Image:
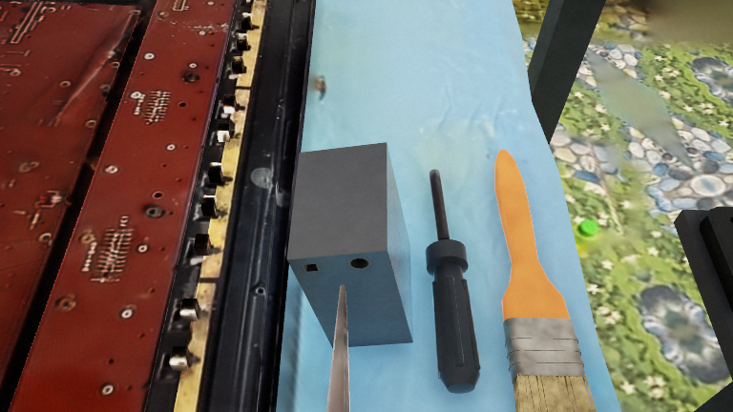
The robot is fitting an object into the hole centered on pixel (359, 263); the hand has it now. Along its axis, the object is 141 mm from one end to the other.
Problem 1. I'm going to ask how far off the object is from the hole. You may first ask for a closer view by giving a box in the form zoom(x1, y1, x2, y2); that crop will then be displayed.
zoom(270, 220, 460, 410)
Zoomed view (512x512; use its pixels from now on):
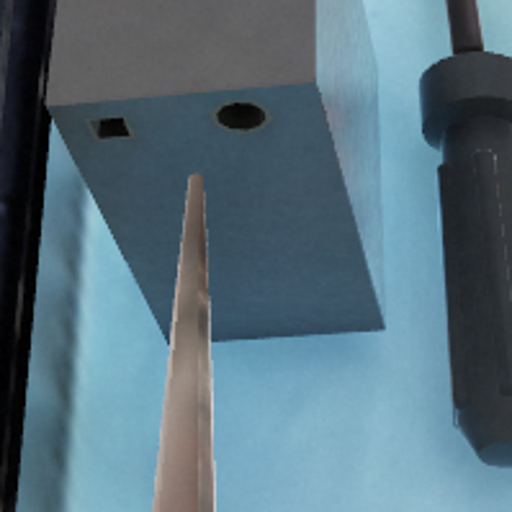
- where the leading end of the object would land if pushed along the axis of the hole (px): (200, 100)
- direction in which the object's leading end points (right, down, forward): [0.00, -0.63, 0.77]
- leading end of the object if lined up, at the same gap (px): (238, 193)
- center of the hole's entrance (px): (241, 116)
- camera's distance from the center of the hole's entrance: 23.5 cm
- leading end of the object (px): (196, 178)

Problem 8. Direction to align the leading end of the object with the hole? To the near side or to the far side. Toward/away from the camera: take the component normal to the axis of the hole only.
far side

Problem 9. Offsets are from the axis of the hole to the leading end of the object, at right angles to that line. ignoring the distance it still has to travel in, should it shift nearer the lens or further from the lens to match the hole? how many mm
further from the lens, 4 mm
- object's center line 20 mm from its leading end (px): (192, 295)

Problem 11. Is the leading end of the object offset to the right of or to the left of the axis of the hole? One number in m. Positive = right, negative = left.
-0.006

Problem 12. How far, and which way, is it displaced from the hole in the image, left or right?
6 mm left

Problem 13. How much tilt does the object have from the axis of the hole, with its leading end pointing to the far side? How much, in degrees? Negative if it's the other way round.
12

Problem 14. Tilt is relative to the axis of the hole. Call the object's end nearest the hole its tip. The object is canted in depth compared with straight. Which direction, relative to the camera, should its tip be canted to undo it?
Toward the camera
